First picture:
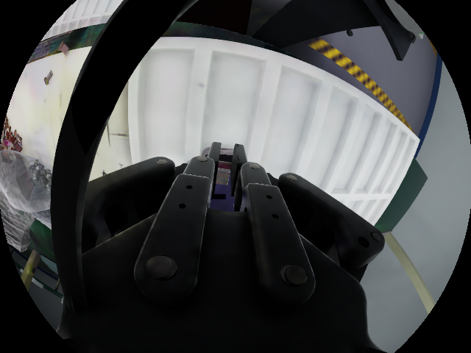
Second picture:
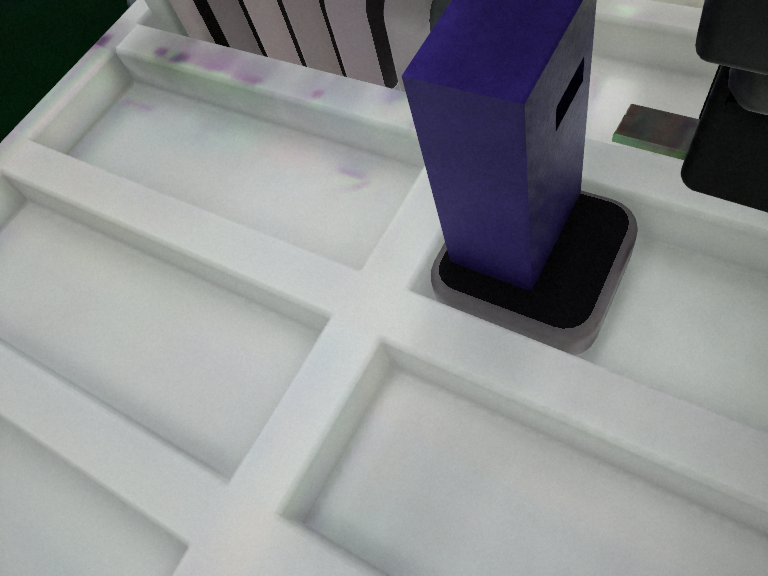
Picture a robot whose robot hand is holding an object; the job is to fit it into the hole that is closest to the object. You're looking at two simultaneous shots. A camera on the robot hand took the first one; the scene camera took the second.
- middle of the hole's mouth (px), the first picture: (217, 196)
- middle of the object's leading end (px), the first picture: (221, 183)
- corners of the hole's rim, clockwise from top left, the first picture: (208, 193), (225, 194), (226, 199), (208, 198)
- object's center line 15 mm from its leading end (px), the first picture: (224, 168)
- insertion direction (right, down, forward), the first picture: [-0.17, 0.84, 0.51]
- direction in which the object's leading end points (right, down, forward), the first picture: [-0.19, 0.84, 0.51]
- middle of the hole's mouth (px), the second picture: (570, 93)
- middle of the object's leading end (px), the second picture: (621, 121)
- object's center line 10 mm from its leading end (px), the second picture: (672, 134)
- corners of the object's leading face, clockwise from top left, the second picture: (630, 102), (629, 110), (611, 141), (613, 133)
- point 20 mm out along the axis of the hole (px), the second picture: (669, 115)
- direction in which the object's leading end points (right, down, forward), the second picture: [-0.84, -0.36, 0.41]
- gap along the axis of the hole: 0.0117 m
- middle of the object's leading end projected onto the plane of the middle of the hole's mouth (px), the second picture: (565, 108)
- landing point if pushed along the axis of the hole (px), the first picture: (219, 195)
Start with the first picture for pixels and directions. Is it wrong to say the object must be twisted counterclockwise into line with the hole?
No
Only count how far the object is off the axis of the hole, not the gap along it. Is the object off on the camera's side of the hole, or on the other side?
the other side
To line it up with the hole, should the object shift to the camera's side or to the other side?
the camera's side
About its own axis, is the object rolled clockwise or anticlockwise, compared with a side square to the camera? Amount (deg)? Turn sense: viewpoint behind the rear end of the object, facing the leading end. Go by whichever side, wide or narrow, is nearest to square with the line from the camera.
Hard to tell from this view: somewhere between 2 deg clockwise and 30 deg anticlockwise. A closer look or another angle would help.
